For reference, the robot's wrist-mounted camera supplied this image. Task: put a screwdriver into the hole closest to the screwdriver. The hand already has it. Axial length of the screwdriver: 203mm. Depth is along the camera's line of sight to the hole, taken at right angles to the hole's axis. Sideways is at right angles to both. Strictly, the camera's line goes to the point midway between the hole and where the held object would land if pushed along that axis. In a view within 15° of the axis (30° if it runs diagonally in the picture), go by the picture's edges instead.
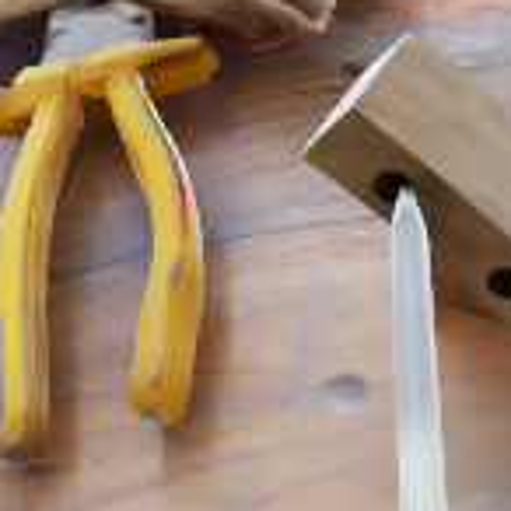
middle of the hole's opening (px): (392, 187)
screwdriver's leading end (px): (406, 191)
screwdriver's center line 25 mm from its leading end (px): (408, 286)
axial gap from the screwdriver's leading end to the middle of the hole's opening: 2 mm
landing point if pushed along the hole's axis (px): (408, 186)
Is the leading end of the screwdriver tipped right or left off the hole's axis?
left
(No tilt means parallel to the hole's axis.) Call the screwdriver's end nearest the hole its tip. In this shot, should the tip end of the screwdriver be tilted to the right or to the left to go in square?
It should be tilted to the right.
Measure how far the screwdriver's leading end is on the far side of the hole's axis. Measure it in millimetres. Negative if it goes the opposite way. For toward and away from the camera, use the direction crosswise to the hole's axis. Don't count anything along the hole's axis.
-2
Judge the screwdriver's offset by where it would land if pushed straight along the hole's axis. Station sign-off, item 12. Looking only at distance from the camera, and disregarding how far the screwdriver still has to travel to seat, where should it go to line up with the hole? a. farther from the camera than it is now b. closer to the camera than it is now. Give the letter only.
a
